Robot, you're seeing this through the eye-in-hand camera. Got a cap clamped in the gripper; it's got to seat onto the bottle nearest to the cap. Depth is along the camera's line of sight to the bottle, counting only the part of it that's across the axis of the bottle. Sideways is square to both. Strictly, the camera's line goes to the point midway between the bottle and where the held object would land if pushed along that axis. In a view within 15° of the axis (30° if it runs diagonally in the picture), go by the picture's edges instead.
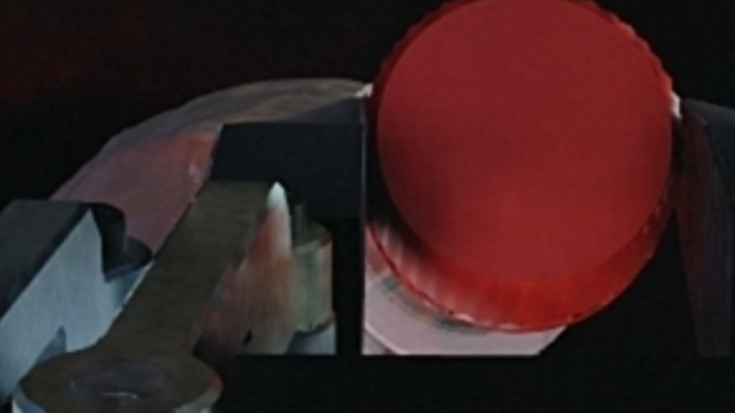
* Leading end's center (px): [514, 179]
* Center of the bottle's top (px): [457, 213]
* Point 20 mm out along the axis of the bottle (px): [548, 152]
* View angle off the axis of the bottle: 32 deg
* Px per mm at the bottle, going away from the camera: 8.2
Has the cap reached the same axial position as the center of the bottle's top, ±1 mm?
No
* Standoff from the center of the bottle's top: 12 mm
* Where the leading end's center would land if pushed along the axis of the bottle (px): [459, 215]
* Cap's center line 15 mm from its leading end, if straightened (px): [587, 130]
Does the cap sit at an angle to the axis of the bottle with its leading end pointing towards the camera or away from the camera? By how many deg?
Away, 23 deg
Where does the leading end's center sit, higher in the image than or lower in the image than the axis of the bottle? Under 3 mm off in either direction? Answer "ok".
ok
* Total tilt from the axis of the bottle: 25 deg
